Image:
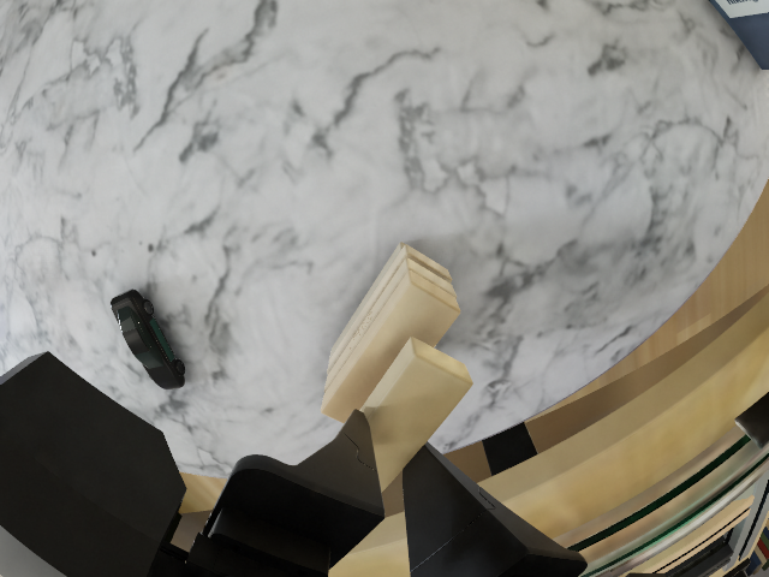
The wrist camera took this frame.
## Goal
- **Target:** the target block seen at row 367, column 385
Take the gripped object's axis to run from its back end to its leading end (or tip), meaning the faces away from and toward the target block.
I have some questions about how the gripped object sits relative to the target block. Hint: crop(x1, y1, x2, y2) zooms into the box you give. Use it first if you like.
crop(190, 210, 520, 540)
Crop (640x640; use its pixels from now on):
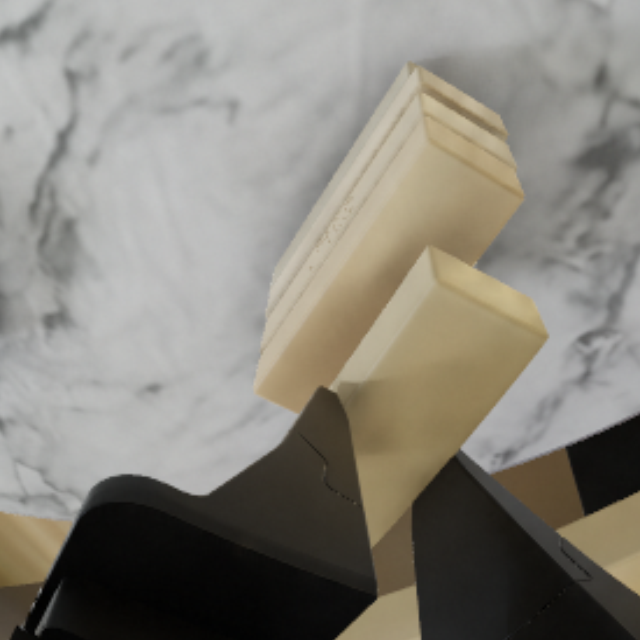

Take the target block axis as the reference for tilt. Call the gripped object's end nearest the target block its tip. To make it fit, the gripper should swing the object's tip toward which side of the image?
Right

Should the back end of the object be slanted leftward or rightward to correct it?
It should be slanted leftward.

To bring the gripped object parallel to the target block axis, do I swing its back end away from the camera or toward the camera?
Away

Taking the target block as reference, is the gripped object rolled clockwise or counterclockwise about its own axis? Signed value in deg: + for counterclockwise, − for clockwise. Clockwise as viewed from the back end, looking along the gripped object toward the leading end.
1

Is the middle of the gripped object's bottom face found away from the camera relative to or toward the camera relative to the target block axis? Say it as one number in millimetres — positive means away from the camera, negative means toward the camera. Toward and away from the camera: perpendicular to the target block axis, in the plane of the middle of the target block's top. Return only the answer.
17

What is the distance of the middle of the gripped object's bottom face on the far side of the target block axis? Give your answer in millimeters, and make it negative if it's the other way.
17
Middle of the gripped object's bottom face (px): (378, 413)
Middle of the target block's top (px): (378, 305)
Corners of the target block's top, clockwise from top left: (427, 136), (529, 197), (339, 436), (249, 393)
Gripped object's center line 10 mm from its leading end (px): (380, 444)
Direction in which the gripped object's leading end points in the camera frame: [-0.03, -0.30, 0.95]
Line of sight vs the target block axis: 34°

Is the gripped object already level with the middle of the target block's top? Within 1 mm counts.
No
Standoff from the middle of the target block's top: 15 mm
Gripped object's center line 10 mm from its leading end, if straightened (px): (378, 447)
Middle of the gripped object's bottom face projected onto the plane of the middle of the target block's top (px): (378, 368)
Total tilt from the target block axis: 4°
